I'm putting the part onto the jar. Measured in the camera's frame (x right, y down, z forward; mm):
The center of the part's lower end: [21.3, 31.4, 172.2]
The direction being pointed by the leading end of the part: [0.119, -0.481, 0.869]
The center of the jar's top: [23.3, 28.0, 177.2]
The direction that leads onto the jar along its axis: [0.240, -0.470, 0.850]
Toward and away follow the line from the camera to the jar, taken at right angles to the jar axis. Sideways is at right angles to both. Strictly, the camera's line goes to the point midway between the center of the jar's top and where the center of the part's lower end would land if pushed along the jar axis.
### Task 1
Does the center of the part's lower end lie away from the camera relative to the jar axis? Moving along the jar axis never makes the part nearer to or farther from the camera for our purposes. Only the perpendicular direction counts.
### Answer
yes

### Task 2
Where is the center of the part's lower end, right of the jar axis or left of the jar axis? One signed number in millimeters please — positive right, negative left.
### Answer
-0.4

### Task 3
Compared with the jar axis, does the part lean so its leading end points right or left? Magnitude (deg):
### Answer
7° left
